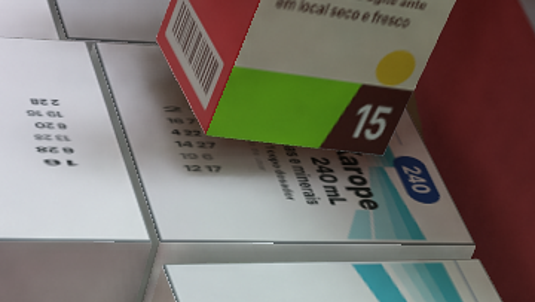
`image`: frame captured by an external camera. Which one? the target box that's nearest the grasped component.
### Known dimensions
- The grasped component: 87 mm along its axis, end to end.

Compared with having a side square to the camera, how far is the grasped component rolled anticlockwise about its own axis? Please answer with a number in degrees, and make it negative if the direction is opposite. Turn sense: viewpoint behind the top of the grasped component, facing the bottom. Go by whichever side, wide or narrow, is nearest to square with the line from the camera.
31
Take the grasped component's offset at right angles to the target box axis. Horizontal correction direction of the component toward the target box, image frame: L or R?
R
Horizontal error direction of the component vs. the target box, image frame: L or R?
L
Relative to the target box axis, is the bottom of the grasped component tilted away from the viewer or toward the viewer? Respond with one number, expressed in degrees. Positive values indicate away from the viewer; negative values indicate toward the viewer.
-6
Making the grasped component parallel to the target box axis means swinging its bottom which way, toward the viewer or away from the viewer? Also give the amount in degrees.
away, 6°
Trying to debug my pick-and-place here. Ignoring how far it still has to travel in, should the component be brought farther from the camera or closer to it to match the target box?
Closer
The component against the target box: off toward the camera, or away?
away
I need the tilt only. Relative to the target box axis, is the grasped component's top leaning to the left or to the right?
right
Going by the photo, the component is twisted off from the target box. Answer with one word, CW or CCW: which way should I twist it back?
CW
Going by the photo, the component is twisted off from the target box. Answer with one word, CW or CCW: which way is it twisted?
CCW
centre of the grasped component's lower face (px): (268, 98)
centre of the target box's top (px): (280, 140)
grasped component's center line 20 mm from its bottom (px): (304, 13)
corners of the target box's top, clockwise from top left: (91, 40), (382, 55), (478, 245), (158, 242)
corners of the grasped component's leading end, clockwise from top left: (154, 39), (325, 63), (384, 157), (204, 136)
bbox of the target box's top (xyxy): [91, 40, 478, 245]
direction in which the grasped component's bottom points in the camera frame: [-0.37, 0.79, 0.49]
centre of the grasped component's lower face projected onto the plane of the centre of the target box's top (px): (260, 125)
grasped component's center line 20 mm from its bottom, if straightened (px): (294, 15)
